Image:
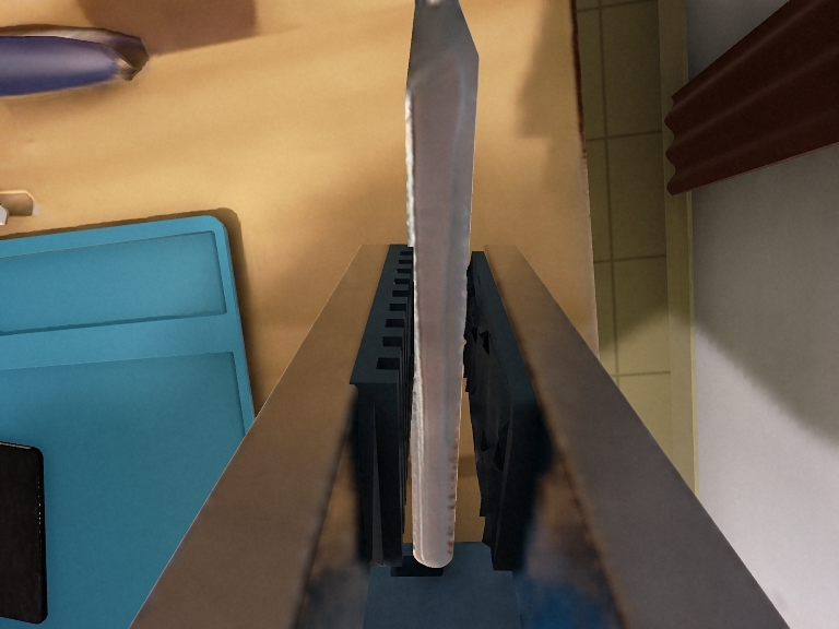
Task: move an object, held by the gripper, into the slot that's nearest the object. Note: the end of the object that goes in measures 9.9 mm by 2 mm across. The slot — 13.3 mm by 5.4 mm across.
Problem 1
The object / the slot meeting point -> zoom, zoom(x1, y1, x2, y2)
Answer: zoom(360, 450, 510, 600)
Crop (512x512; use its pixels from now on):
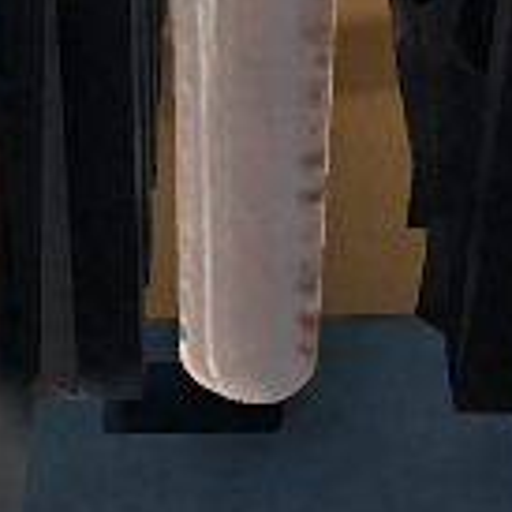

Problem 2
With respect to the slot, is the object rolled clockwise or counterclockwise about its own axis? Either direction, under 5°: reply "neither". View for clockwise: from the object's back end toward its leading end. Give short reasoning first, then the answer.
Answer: Across its leading end, its midline runs from (197, 382) to (288, 400)
Matched to the slot, that would run from (196, 388) to (288, 394)
So it's rolled about 8° clockwise
Answer: Clockwise

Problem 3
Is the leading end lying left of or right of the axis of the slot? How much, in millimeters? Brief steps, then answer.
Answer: Leading end at (242, 391), slot at (193, 396)
Gap along the axis ≈ 0.3 mm
Pushed straight in, it lands at (243, 394)
Its miss has a component of 49.5 px right
Scale that way ≈ 13.68 px/mm
Offset = 49.5 / 13.68 = 3.6 mm
Answer: 3.6 mm right

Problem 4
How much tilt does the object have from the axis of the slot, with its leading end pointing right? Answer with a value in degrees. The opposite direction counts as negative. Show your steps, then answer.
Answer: Leading end at (242, 391)
30 mm back along its center line: (248, 96)
If it were straight, that would be at (188, 99)
The difference has a component of 58.8 px right
At about 15.6 px/mm, that's 58.8 / 15.6 = 3.8 mm
Its back end leans asin(3.8 / 30) = 7° that way, so its leading end points left
Answer: -7

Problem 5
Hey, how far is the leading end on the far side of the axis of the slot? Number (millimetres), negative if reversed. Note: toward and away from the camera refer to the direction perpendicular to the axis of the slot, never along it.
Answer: -0.8

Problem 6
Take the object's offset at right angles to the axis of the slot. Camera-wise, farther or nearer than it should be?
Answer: Nearer

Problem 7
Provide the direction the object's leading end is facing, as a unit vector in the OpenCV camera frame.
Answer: [0.00, 0.89, 0.45]

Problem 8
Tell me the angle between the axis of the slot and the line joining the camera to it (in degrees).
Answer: 34
